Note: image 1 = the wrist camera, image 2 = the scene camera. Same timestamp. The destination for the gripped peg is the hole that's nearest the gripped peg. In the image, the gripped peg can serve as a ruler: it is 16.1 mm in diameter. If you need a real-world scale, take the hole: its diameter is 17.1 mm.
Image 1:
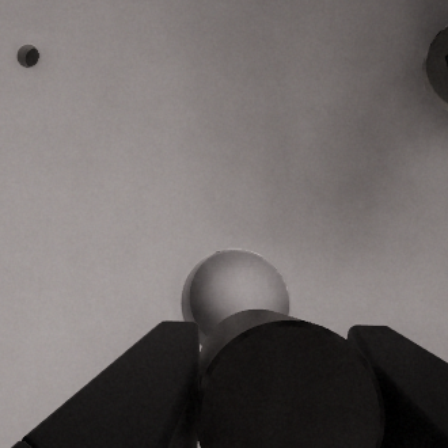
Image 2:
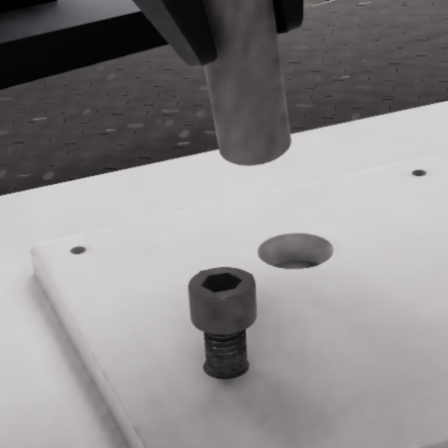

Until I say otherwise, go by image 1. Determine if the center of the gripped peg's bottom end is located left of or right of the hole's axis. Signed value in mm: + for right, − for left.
6.2
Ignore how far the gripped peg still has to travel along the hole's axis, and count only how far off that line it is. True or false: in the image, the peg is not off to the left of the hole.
True
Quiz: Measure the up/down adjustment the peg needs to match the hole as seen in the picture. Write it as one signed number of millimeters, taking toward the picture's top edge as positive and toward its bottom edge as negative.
+5.8 mm
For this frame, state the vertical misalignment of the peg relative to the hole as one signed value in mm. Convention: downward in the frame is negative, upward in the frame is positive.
-5.8 mm
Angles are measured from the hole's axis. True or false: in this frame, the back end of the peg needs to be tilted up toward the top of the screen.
False
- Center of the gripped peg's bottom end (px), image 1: (257, 369)
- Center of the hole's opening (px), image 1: (235, 303)
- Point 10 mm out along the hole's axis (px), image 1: (226, 311)
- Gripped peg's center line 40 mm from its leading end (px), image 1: (281, 404)
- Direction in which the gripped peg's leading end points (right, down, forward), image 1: [0.01, 0.11, 0.99]
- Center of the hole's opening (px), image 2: (295, 250)
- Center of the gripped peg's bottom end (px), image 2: (255, 146)
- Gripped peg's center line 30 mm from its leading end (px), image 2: (236, 26)
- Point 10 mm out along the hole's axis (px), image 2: (294, 211)
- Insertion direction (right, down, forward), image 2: [0.08, 0.87, 0.48]
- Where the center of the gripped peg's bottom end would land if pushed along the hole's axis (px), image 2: (259, 246)
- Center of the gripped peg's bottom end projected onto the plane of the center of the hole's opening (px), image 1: (274, 340)
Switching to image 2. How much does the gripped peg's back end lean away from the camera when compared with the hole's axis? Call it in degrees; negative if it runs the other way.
-9
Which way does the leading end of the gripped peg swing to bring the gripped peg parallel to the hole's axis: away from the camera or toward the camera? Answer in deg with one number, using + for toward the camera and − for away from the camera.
9
